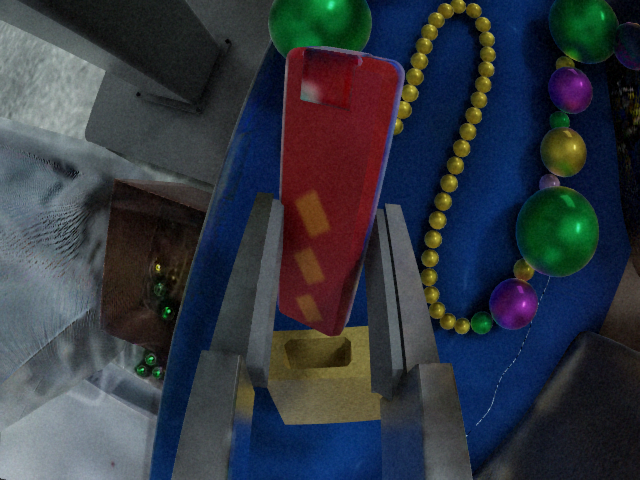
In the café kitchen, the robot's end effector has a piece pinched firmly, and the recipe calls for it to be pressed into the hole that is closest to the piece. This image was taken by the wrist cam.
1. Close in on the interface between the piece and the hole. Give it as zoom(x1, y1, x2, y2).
zoom(150, 80, 500, 430)
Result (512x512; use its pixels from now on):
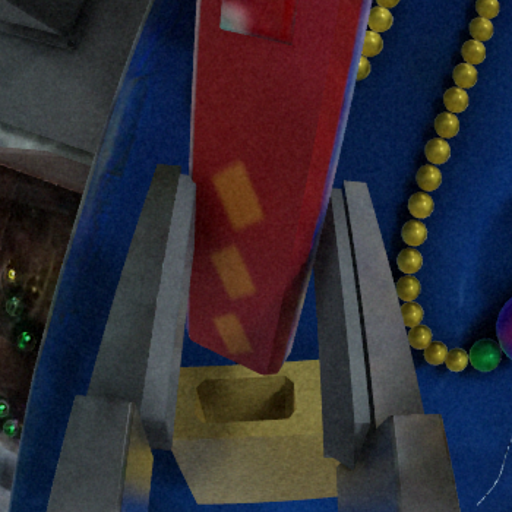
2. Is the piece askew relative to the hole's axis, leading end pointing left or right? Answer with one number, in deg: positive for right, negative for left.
-9
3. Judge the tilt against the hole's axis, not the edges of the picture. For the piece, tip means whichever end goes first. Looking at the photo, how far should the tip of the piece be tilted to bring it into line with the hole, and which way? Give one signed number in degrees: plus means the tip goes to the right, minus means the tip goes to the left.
9°
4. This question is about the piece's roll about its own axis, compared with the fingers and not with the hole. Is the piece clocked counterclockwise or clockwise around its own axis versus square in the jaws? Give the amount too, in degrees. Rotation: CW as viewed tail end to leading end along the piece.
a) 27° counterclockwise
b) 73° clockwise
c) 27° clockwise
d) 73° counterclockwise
c
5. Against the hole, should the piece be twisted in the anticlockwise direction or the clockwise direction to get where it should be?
anticlockwise
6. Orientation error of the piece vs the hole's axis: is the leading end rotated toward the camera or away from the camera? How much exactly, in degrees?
away, 1°
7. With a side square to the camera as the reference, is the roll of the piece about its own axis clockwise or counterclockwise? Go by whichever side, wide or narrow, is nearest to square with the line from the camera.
clockwise
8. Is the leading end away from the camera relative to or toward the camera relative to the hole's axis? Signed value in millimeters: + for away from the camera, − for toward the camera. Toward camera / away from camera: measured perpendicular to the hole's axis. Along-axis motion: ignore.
-0.6
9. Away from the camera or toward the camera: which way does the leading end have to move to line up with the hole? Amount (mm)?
away, 0.6 mm
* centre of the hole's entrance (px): (245, 399)
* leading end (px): (237, 347)
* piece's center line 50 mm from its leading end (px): (262, 152)
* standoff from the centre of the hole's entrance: 23.7 mm
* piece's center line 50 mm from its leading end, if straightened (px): (211, 151)
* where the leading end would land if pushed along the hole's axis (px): (244, 401)
